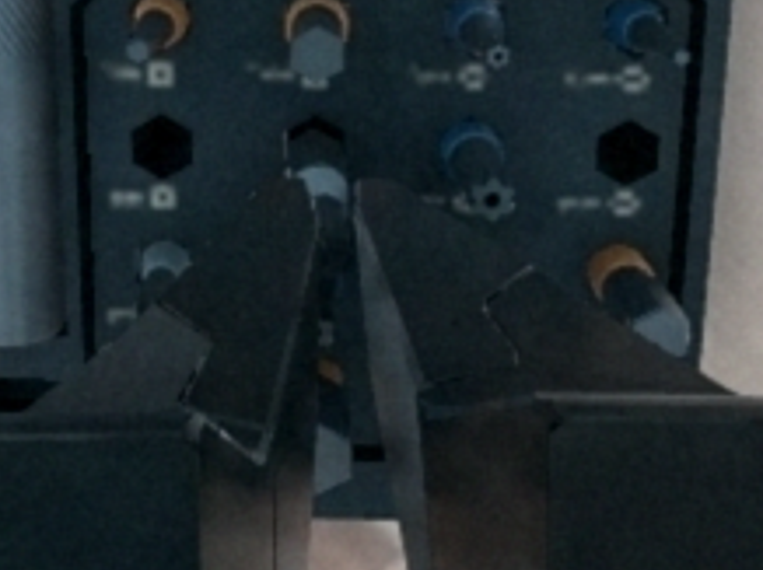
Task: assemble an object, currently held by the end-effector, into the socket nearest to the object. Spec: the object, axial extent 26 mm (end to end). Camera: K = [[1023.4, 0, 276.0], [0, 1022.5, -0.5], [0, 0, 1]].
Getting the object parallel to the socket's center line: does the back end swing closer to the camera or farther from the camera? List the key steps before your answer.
Leading end at x=312, y=155
20 mm back along its center line: x=326, y=241
If it were straight, that would be at x=312, y=225
The difference has a component of 15.9 px farther from the camera
At about 9.7 px/mm, that's 15.9 / 9.7 = 1.6 mm
Its back end leans asin(1.6 / 20) = 5° that way, so its leading end points closer to the camera
Answer: closer
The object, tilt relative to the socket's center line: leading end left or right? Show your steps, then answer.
Leading end at x=312, y=155
20 mm back along its center line: x=326, y=241
If it were straight, that would be at x=312, y=225
The difference has a component of 14.1 px right
At about 10.37 px/mm, that's 14.1 / 10.37 = 1.4 mm
Its back end leans asin(1.4 / 20) = 4° that way, so its leading end points left
Answer: left
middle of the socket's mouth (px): x=315, y=148
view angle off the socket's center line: 19°
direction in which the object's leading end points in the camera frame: [-0.03, -0.27, 0.96]
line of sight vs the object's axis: 25°
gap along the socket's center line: 0.6 mm
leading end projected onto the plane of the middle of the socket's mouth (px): x=312, y=153
